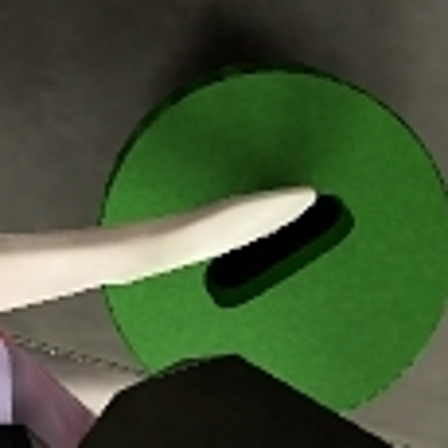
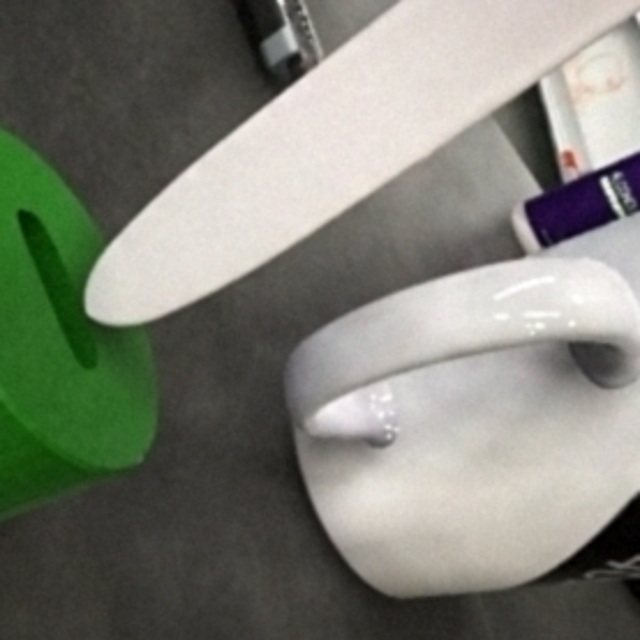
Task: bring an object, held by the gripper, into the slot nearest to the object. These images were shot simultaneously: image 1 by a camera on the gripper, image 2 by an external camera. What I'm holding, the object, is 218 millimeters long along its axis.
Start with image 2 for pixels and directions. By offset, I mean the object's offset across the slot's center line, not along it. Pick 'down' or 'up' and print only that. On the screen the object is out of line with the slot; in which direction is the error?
down
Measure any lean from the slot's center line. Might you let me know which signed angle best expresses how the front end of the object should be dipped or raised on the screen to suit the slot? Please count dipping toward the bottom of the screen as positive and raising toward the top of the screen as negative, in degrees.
-8.8°
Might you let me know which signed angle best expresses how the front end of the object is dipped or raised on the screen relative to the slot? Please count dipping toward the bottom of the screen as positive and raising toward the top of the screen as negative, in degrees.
+8.8°
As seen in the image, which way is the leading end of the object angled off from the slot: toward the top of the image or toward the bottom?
bottom
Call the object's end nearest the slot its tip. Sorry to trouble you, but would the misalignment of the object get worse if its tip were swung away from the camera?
No
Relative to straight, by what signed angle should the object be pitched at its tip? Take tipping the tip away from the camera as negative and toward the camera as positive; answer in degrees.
-8.7°
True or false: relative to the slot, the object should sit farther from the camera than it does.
False
